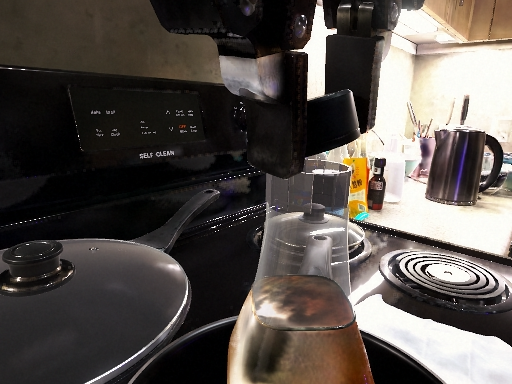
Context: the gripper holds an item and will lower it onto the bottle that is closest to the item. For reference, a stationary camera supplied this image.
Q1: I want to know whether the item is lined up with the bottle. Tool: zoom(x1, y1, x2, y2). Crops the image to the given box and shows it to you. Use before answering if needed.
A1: zoom(240, 80, 380, 220)
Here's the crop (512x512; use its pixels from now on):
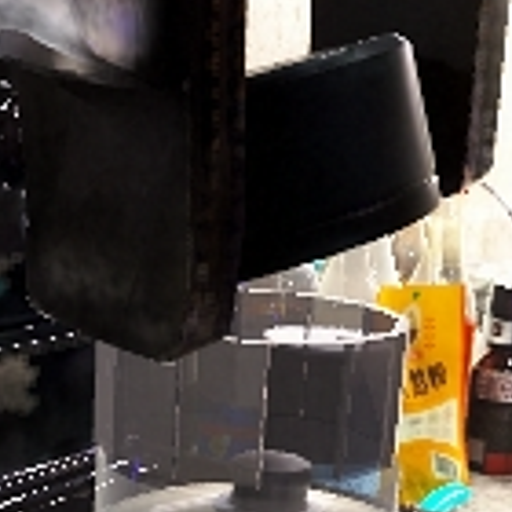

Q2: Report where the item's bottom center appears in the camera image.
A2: [258, 257]

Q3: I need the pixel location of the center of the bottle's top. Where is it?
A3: [253, 312]

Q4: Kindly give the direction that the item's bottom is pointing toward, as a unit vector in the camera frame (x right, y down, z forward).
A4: [0.26, 0.94, 0.24]

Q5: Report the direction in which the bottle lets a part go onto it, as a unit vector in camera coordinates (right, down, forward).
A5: [-0.02, 0.97, 0.25]

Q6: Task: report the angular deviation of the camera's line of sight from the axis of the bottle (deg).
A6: 80°

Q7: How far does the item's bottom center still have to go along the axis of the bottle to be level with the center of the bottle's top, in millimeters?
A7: 6.2 mm

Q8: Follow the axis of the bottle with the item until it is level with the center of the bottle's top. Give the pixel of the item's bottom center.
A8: [255, 312]
